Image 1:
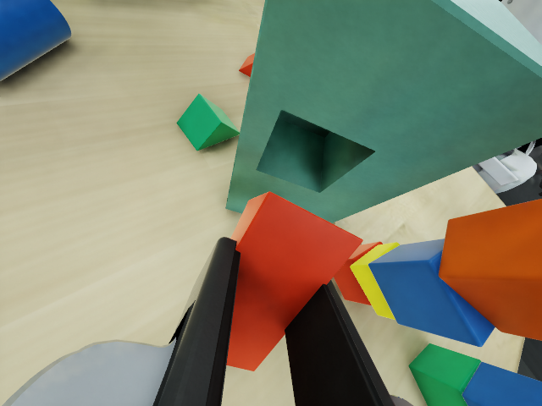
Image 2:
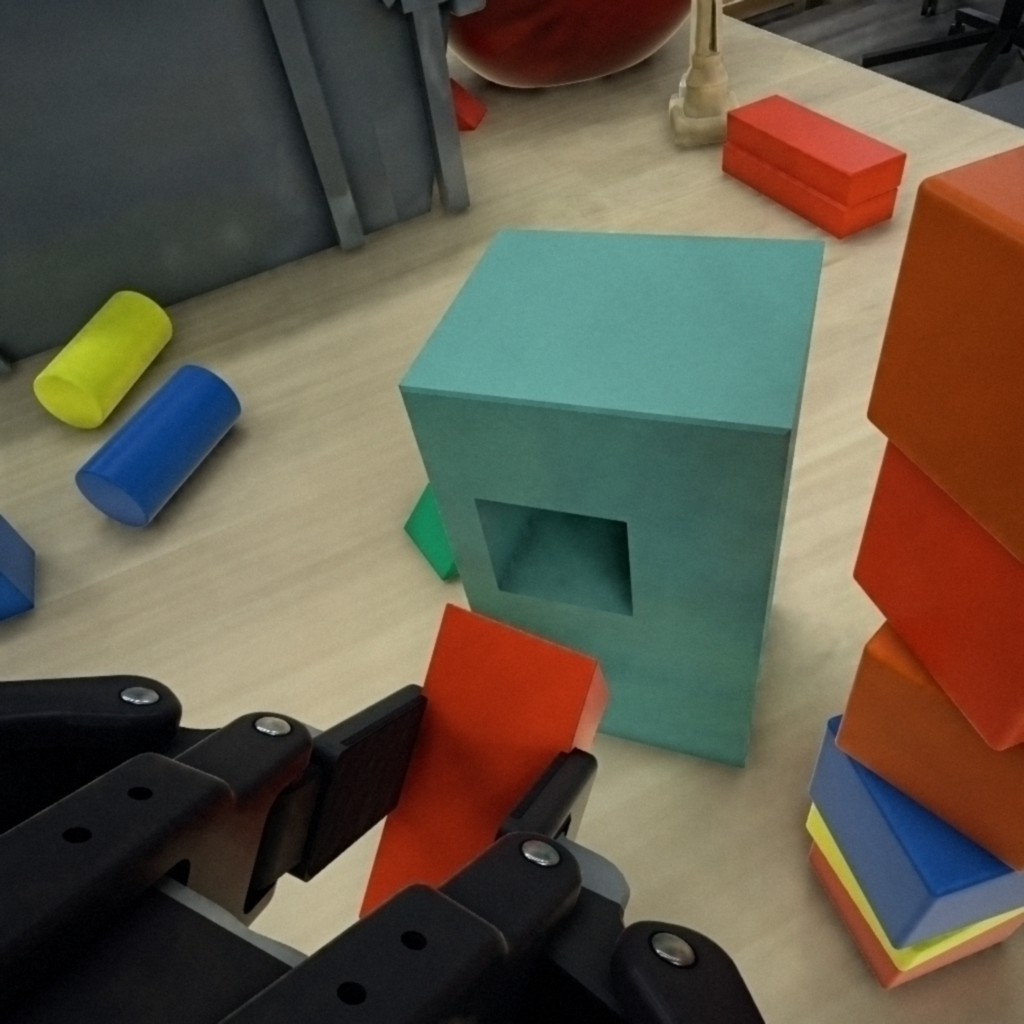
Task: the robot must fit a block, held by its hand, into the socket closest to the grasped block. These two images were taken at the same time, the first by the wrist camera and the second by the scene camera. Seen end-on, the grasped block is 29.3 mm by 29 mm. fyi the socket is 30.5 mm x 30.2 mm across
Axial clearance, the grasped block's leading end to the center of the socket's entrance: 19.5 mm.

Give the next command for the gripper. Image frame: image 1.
Swing the block's tail end 14° right and 13° to the near side, pivoting on its leading end. Turn it 5° counterclockwise, as seen from its tail end. Shift the block 0.6 mm right and 3.8 mm to the near side. Then slide it straight in.
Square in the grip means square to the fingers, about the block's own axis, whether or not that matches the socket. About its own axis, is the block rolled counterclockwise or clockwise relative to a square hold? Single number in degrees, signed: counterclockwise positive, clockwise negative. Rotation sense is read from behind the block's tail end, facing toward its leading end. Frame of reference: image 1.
1
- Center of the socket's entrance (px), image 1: (305, 162)
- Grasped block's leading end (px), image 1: (295, 215)
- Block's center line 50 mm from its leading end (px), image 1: (228, 377)
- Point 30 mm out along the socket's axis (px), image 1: (293, 245)
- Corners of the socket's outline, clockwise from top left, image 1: (281, 109), (376, 151), (319, 192), (255, 170)
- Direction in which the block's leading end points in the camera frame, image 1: [0.40, -0.90, 0.17]
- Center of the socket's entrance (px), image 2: (556, 559)
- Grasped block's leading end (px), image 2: (532, 650)
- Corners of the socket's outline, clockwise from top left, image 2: (473, 498), (626, 522), (633, 616), (498, 590)
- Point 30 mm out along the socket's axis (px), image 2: (507, 686)
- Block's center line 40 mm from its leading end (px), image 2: (444, 859)
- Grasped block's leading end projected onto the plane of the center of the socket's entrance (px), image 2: (562, 571)
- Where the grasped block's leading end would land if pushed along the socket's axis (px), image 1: (303, 168)
